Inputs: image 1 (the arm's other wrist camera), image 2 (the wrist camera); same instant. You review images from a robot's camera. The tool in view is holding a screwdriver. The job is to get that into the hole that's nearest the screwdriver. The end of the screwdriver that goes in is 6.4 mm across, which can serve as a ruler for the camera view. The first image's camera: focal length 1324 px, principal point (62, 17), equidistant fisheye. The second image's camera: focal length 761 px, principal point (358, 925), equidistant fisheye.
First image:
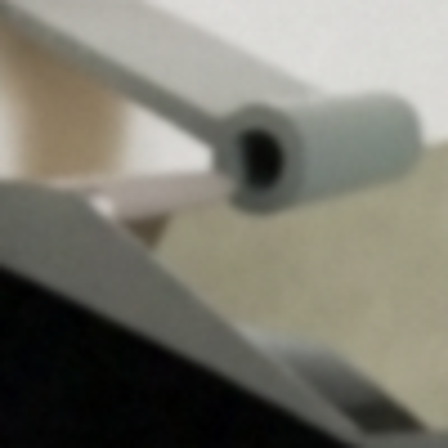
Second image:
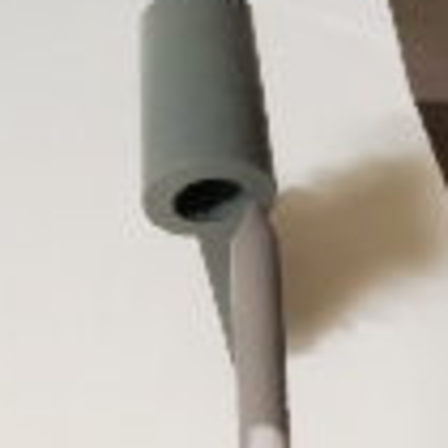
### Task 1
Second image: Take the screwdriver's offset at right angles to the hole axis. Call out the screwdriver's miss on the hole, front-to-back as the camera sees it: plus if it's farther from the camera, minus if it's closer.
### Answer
+1.8 mm

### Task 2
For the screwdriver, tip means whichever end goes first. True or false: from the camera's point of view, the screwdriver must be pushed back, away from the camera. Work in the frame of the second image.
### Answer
False

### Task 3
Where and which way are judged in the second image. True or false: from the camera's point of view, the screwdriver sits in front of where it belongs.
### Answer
False

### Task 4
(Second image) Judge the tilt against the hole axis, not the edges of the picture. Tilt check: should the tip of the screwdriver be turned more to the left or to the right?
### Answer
left

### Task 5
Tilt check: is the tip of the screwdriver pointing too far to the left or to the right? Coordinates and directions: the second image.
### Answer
right

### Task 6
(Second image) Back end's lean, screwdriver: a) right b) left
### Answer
b

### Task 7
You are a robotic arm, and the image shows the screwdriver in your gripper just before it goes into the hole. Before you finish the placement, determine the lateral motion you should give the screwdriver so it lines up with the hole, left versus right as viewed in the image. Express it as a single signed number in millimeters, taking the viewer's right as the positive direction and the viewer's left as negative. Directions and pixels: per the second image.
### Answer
-5.8 mm
